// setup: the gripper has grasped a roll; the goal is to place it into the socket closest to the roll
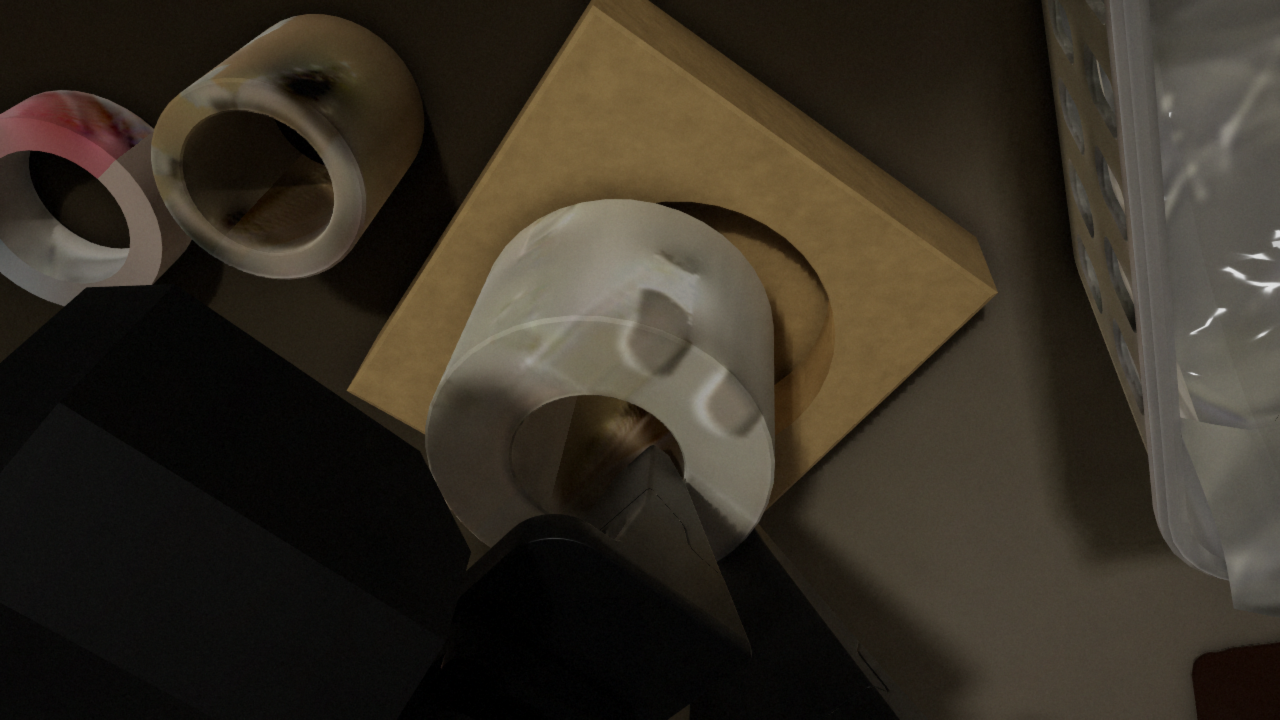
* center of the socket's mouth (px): (680, 341)
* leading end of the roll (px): (625, 333)
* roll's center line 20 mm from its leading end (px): (613, 391)
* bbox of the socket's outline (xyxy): [530, 201, 835, 459]
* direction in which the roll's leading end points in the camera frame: [0.10, -0.56, 0.82]
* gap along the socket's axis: 7 mm
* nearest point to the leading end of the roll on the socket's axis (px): (678, 359)
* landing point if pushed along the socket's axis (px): (629, 315)
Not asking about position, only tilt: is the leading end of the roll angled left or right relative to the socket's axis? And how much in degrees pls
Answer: 1° right
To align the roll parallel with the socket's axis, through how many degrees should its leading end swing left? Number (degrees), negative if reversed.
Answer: +1
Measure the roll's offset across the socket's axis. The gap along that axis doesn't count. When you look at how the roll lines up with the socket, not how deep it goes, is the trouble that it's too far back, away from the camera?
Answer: No
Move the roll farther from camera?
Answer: Yes
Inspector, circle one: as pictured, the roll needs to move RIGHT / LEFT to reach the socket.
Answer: Right
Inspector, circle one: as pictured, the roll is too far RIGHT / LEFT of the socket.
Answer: Left
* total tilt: 1°
